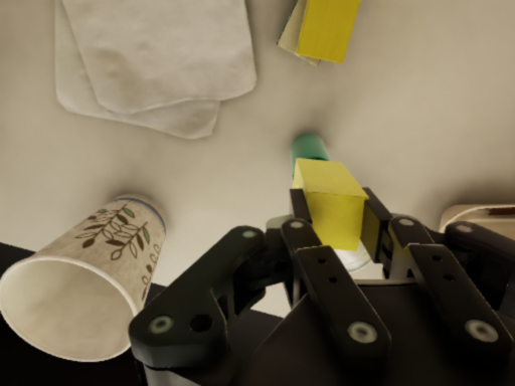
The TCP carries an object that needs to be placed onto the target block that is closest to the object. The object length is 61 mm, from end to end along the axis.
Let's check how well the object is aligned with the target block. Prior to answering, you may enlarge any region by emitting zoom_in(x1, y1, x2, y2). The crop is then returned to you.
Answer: zoom_in(240, 130, 370, 260)
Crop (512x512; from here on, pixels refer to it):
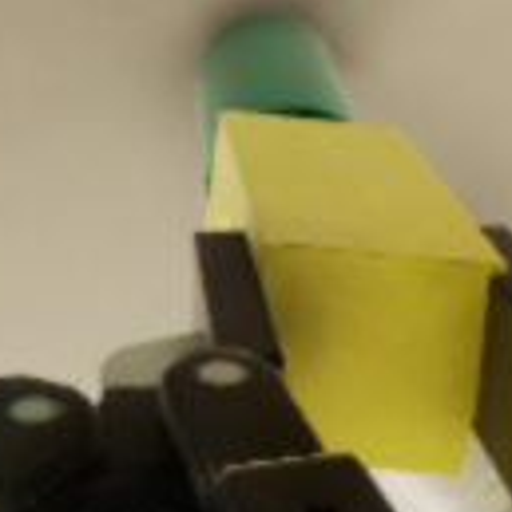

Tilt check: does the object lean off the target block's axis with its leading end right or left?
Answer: Left

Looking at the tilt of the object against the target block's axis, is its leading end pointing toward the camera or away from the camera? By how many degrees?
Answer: 4° away

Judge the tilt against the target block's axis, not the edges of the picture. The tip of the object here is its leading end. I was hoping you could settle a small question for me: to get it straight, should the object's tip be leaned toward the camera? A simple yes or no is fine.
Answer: Yes

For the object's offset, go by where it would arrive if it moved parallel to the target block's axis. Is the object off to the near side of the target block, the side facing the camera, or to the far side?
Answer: far

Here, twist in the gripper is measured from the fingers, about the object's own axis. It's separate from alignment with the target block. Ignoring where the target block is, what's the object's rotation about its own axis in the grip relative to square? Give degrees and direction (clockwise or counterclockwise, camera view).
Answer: 7° clockwise

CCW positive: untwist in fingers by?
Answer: +7°

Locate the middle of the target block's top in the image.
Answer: (292, 188)

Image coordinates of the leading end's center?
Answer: (296, 202)

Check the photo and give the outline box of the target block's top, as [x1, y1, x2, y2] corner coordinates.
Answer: [207, 108, 378, 262]

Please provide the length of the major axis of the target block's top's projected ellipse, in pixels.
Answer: 173

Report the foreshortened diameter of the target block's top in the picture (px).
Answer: 153

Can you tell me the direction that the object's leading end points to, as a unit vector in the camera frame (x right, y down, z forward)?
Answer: [0.03, -0.36, 0.93]

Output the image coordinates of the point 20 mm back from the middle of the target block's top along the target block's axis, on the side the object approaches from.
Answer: (306, 238)

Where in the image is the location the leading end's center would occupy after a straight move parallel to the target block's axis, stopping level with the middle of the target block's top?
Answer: (294, 196)

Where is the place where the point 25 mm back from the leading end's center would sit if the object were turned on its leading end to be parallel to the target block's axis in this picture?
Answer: (314, 269)
